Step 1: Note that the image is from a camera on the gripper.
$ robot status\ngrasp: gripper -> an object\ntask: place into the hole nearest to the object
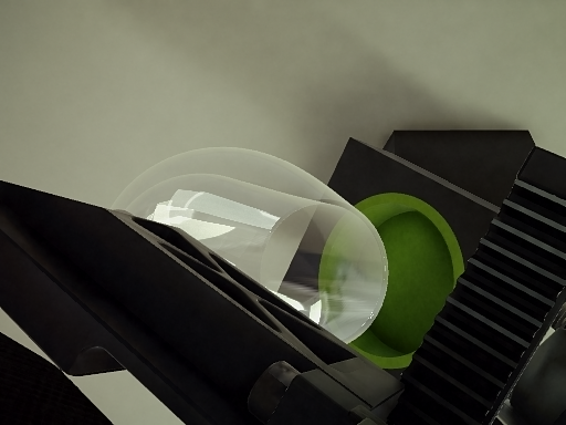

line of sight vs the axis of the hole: 35 degrees
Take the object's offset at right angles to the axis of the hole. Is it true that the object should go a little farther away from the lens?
No
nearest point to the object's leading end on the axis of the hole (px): [332, 273]
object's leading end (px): [318, 272]
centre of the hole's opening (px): [383, 278]
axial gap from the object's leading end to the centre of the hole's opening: 32.7 mm
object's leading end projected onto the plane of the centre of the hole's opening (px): [369, 277]
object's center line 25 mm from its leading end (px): [283, 268]
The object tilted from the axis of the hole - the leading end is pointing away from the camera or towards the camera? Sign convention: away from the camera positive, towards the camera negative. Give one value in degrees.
+13
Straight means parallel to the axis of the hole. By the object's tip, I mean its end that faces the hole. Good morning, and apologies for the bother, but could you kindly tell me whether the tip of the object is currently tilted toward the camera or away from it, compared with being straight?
Away
